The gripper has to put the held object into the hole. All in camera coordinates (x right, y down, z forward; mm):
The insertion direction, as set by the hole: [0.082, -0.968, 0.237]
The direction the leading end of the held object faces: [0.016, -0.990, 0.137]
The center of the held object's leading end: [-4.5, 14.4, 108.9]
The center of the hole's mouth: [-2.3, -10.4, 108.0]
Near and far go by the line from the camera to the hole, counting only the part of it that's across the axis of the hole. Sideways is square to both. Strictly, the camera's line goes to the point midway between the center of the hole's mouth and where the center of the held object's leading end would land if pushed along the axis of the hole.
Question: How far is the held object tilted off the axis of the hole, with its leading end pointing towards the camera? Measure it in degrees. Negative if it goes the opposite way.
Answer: 6
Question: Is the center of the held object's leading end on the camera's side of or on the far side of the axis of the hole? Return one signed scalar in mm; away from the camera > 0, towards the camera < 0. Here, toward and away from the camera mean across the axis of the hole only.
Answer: 6.7
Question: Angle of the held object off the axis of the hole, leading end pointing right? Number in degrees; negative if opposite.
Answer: -4
